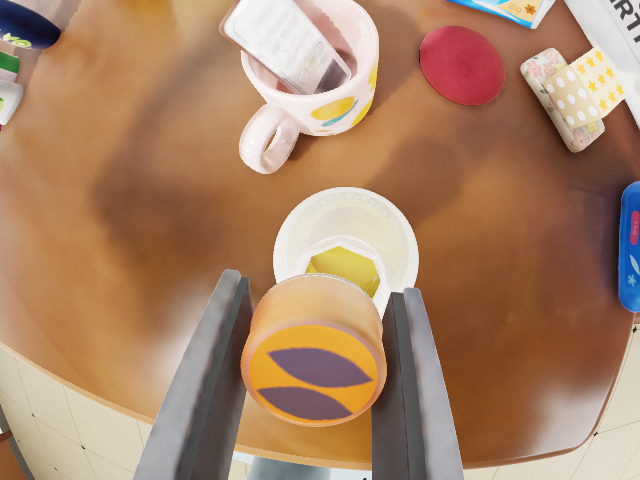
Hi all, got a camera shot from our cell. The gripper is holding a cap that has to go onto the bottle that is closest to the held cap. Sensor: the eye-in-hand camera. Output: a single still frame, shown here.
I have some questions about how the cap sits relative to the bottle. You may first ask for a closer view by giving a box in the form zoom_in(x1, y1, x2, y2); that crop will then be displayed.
zoom_in(230, 140, 470, 380)
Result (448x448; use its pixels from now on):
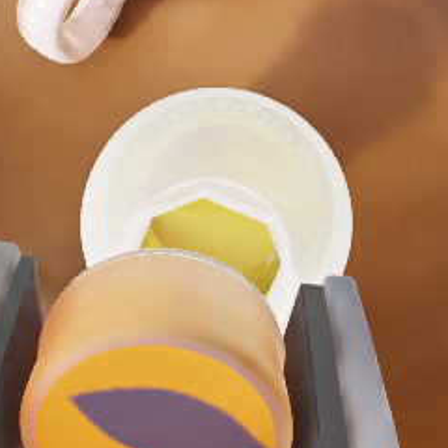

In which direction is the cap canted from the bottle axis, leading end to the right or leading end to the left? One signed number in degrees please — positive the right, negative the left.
-6

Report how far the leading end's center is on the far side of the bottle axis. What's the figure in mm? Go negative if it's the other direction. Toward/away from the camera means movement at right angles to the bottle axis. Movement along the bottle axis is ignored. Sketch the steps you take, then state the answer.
Leading end at [162, 359], bottle at [202, 285]
Gap along the axis ≈ 5.7 mm
Pushed straight on, it lands at [166, 345]
Its miss has a component of 67.1 px further from the camera
Scale that way ≈ 6.43 px/mm
Offset = 67.1 / 6.43 = 10.4 mm
So: +10.4

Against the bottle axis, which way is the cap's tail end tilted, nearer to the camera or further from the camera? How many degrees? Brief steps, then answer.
Leading end at [162, 359]
10 mm back along its center line: [158, 399]
If it were straight, that would be at [152, 389]
The difference has a component of 9.0 px further from the camera
At about 7.05 px/mm, that's 9.0 / 7.05 = 1.3 mm
Its tail end leans asin(1.3 / 10) = 7° that way, so its leading end points nearer to the camera
So: Further, 7°
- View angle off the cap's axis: 31°
